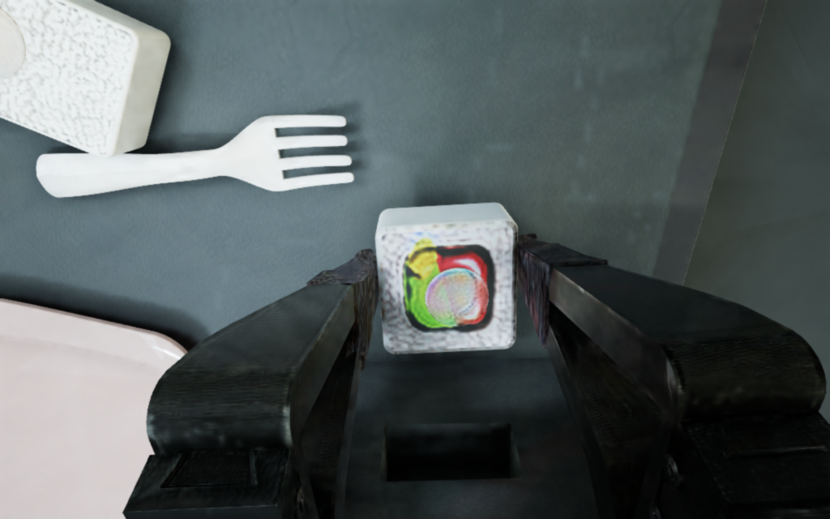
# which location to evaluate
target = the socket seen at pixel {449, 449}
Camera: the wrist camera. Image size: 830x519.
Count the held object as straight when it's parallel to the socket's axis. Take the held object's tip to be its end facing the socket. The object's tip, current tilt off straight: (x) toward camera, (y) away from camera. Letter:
x
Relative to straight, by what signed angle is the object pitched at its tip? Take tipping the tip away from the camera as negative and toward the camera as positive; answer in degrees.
+3°
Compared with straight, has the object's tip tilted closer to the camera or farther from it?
Closer to the camera.
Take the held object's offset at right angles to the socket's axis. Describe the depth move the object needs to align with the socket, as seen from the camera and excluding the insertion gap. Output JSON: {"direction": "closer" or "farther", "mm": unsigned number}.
{"direction": "closer", "mm": 18.2}
